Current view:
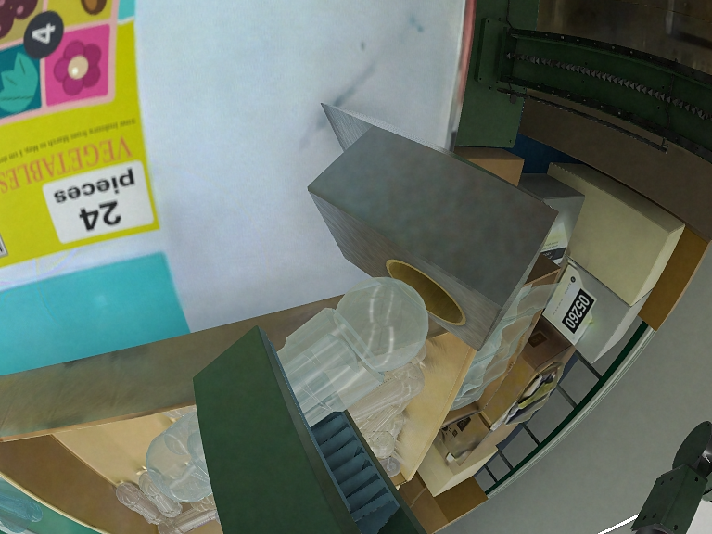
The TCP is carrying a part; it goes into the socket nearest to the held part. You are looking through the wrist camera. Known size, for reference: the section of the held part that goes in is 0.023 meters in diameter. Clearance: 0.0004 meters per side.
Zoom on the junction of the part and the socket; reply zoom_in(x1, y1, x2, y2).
zoom_in(190, 150, 520, 480)
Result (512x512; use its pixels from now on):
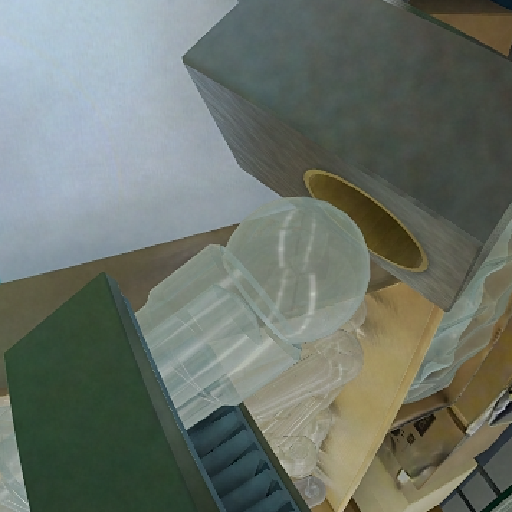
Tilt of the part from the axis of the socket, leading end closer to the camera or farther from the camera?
Closer
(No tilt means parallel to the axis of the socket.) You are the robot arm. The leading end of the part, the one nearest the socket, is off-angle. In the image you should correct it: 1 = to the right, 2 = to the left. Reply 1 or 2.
2
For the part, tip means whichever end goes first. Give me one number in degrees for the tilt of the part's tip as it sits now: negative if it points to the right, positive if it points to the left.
-12.3°
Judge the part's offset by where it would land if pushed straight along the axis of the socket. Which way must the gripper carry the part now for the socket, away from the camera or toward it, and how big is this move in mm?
Away from the camera, 3 mm.
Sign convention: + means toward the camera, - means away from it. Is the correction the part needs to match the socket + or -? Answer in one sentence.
The correction is -.
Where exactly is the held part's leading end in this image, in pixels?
[353, 224]
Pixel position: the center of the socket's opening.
[364, 222]
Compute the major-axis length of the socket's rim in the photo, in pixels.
142
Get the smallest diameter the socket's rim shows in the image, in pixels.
41
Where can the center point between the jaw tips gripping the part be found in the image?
[115, 356]
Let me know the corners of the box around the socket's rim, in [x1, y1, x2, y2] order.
[308, 174, 422, 267]
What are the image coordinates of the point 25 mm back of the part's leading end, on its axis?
[230, 320]
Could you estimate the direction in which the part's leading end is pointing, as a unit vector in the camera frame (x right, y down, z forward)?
[0.79, -0.62, 0.02]
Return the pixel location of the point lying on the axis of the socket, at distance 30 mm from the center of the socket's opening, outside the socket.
[246, 363]
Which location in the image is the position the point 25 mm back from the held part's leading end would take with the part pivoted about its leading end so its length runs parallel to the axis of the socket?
[251, 346]
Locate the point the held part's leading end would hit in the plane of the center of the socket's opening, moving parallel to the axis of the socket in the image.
[362, 213]
